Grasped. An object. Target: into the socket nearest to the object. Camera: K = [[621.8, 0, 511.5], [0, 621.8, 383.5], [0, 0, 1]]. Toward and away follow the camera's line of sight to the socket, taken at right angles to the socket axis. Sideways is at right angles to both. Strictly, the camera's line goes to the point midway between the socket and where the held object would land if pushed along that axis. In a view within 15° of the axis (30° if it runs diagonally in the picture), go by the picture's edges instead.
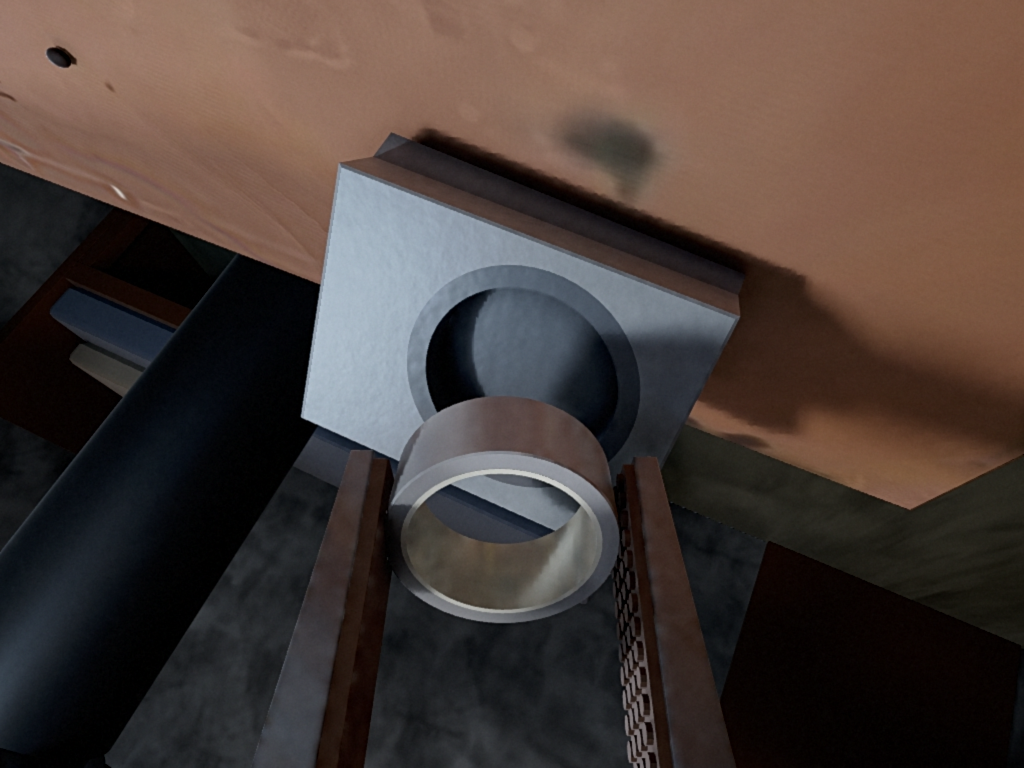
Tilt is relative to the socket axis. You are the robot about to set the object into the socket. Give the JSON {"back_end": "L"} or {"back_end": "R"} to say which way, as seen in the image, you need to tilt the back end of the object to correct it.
{"back_end": "L"}
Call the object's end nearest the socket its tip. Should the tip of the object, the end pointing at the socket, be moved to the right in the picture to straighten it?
Yes
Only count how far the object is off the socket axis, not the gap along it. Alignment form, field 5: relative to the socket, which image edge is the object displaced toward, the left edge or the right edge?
Right edge
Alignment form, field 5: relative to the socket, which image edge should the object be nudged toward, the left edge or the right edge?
Left edge
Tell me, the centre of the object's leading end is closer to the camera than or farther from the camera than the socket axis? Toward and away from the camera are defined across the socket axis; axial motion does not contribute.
Farther
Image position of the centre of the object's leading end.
[503, 483]
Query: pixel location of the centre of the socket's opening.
[517, 384]
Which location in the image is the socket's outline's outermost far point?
[476, 454]
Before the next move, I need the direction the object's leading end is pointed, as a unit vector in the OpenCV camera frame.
[0.01, -0.53, 0.85]
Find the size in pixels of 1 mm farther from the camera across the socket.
3.7
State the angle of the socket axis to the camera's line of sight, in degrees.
29.4 degrees
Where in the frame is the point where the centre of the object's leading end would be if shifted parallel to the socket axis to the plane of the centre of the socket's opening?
[526, 441]
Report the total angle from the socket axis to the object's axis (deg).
17.6 degrees
